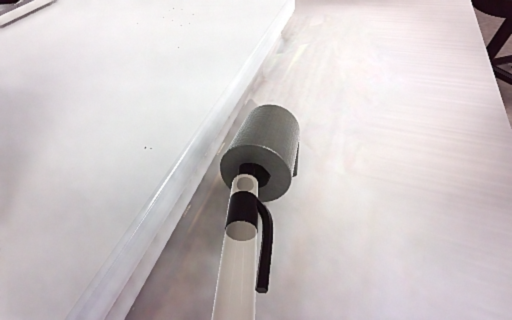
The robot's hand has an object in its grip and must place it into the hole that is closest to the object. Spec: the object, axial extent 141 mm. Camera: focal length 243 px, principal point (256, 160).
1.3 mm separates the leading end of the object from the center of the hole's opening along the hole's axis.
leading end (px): (246, 168)
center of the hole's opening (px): (254, 175)
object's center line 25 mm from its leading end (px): (242, 211)
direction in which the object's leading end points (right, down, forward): [0.03, -0.59, 0.80]
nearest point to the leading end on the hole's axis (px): (253, 177)
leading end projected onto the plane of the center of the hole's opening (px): (247, 167)
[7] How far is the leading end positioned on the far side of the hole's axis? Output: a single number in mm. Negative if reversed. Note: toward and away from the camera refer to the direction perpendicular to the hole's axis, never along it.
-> -3
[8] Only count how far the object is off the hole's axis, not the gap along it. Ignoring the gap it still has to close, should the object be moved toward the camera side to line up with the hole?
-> No
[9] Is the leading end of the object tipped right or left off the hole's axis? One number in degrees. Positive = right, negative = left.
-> -11.3
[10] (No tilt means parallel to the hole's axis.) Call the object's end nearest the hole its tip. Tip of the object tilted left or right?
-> Left
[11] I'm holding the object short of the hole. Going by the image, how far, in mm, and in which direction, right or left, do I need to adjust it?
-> 5 mm, right
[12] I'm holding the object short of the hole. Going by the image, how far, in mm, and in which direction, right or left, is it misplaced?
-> 5 mm, left
